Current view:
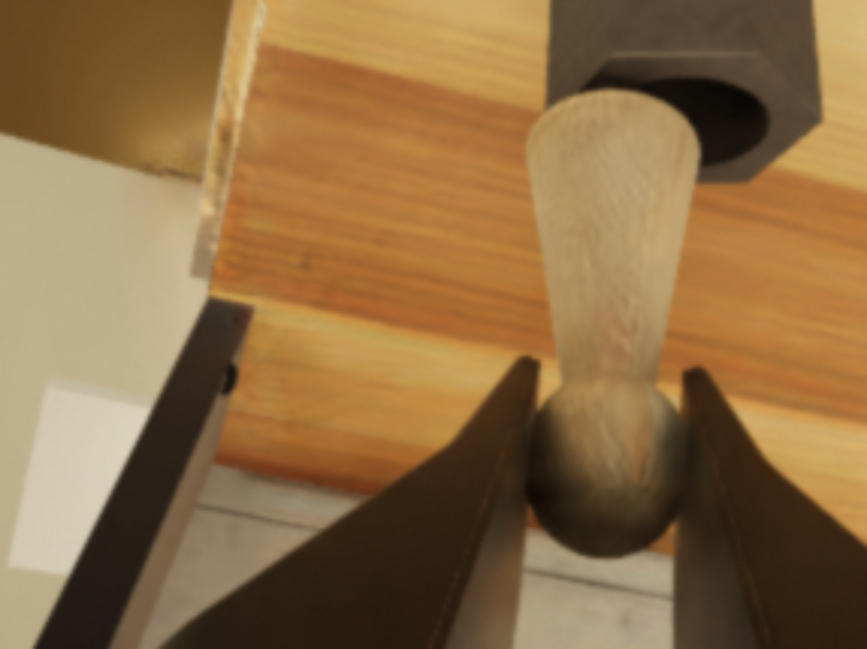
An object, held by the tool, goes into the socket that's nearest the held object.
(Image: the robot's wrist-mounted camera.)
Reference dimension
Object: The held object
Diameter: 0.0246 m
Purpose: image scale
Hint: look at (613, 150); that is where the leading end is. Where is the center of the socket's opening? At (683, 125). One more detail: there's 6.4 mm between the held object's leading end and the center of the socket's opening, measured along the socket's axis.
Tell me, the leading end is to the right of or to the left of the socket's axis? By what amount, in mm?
Left, 10.3 mm

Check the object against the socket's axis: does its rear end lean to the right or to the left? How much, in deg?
0°

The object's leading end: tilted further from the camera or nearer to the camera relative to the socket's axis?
Further

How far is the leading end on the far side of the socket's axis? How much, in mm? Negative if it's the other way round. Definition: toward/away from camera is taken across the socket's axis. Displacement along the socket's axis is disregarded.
-3.4

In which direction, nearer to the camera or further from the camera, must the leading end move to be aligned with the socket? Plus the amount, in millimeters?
Further, 3.4 mm

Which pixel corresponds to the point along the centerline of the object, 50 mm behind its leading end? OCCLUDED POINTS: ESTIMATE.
(607, 458)

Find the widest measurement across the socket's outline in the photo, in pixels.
171 px

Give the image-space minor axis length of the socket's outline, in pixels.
91 px

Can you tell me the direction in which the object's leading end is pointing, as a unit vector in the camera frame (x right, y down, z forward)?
[-0.02, -0.67, 0.74]

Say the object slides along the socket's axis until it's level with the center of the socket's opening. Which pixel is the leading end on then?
(613, 112)

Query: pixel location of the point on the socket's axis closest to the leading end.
(684, 162)
